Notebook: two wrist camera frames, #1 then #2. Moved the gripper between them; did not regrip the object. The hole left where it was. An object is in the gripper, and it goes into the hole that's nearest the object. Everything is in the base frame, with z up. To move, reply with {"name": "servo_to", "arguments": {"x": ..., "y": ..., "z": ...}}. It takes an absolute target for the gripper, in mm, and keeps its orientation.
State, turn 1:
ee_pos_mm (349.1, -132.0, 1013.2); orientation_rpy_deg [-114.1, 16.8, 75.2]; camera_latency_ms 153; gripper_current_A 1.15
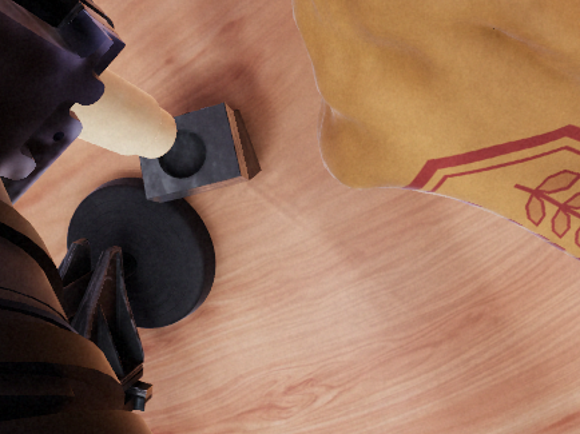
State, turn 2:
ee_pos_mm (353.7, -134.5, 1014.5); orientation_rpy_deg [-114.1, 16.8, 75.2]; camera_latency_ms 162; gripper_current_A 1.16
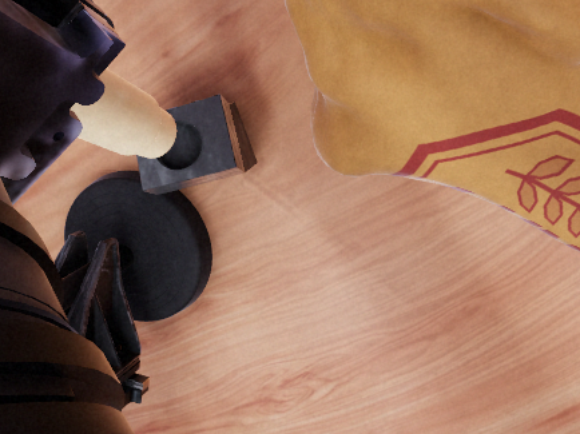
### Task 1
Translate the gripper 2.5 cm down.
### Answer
{"name": "servo_to", "arguments": {"x": 353.7, "y": -134.5, "z": 989.5}}
